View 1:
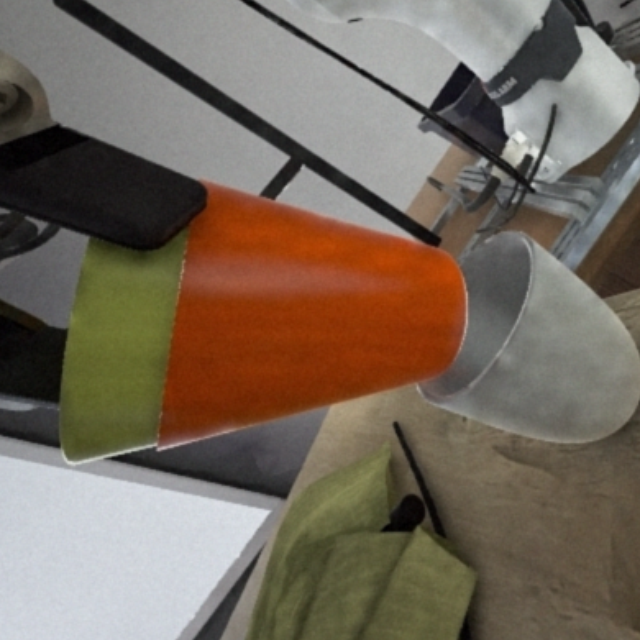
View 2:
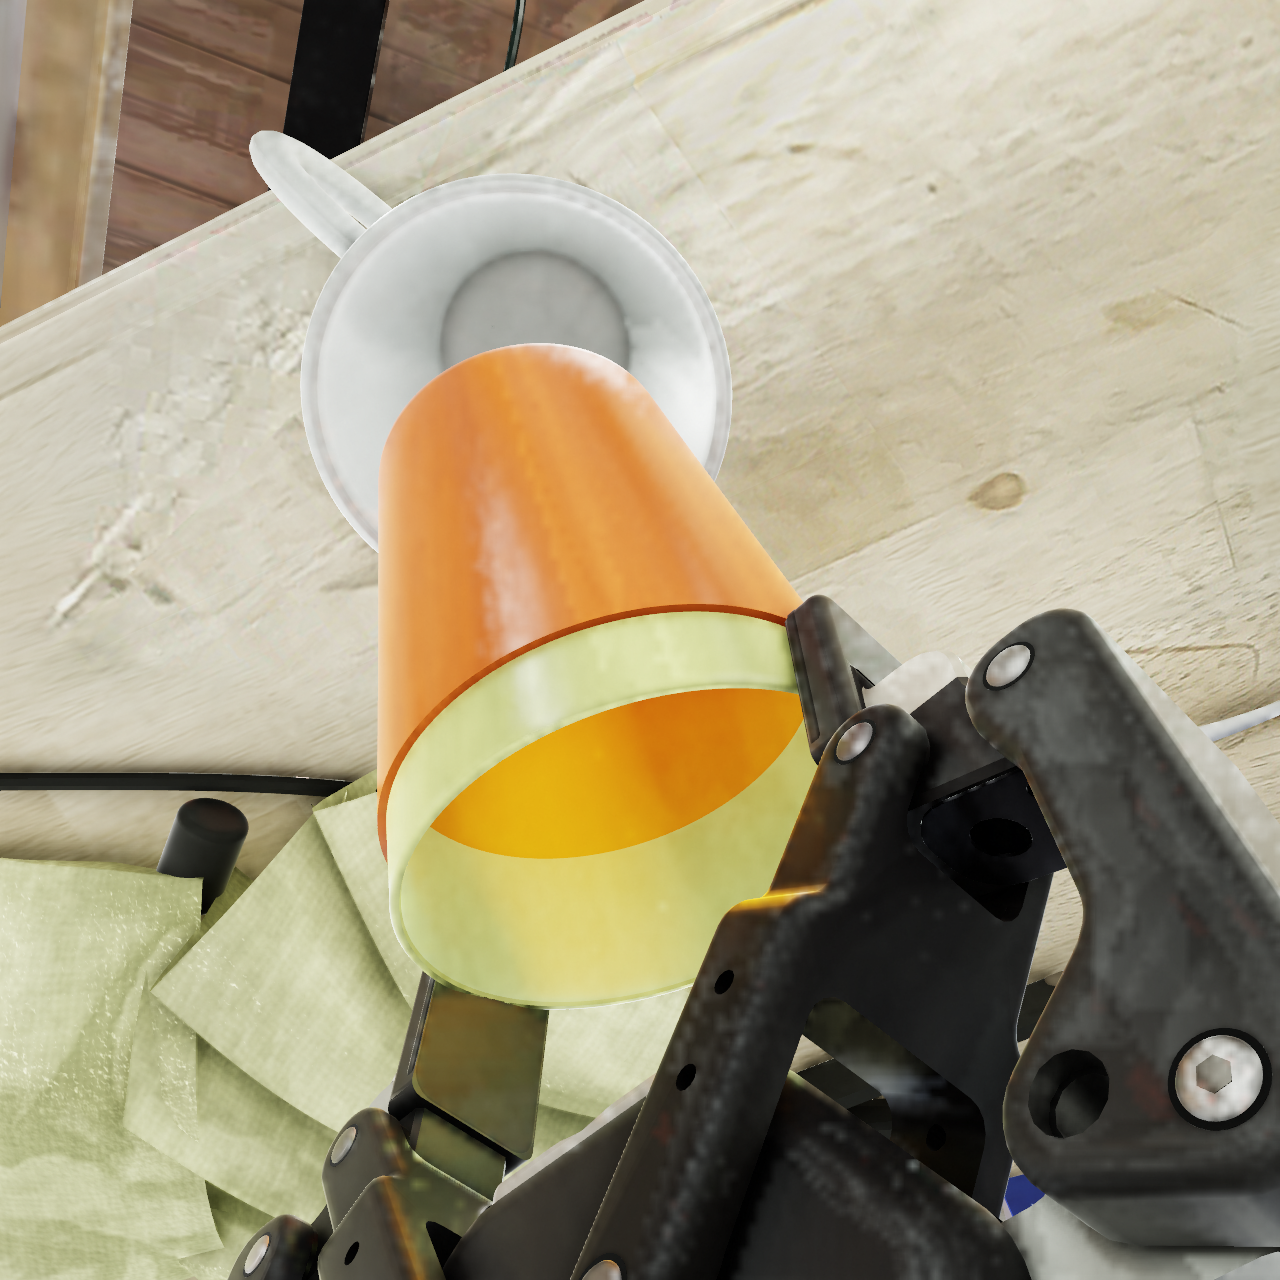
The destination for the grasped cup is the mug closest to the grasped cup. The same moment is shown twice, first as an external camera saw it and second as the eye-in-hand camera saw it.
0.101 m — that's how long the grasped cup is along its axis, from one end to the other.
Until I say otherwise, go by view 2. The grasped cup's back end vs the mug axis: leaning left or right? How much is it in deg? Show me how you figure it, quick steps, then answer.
Leading end at (524, 468)
50 mm back along its center line: (579, 631)
If it were straight, that would be at (512, 532)
The difference has a component of 63.0 px right
At about 5.88 px/mm, that's 63.0 / 5.88 = 10.7 mm
Its back end leans asin(10.7 / 50) = 12° that way, so its leading end points left
Final answer: 12 degrees right
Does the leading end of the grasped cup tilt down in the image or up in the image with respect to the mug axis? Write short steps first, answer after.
Leading end at (524, 468)
50 mm back along its center line: (579, 631)
If it were straight, that would be at (512, 532)
The difference has a component of 109.4 px down in the image
At about 5.58 px/mm, that's 109.4 / 5.58 = 19.6 mm
Its back end leans asin(19.6 / 50) = 23° that way, so its leading end points up in the image
Final answer: Up
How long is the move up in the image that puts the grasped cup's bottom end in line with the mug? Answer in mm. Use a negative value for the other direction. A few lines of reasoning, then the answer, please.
Leading end at (524, 468), mug at (518, 405)
Gap along the axis ≈ 16.6 mm
Pushed straight in, it lands at (528, 451)
Its miss has a component of 45.9 px down in the image
Scale that way ≈ 4.6 px/mm
Offset = 45.9 / 4.6 = 10.0 mm
Final answer: 10.0
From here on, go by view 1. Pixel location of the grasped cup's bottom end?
(431, 311)
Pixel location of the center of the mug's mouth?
(467, 307)
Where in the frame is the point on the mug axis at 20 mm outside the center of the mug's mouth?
(434, 288)
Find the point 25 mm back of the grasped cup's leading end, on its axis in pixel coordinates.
(379, 310)
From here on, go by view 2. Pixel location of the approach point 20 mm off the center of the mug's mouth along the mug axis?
(513, 422)
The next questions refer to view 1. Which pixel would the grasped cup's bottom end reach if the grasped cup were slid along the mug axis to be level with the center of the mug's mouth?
(459, 326)
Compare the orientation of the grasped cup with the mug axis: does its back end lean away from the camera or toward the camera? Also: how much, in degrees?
14 degrees toward
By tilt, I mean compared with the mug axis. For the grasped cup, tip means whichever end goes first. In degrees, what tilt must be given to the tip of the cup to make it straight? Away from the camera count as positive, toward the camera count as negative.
-14°
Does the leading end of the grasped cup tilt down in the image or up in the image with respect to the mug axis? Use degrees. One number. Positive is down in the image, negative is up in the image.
-23
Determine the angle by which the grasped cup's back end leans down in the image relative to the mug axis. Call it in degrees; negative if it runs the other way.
23
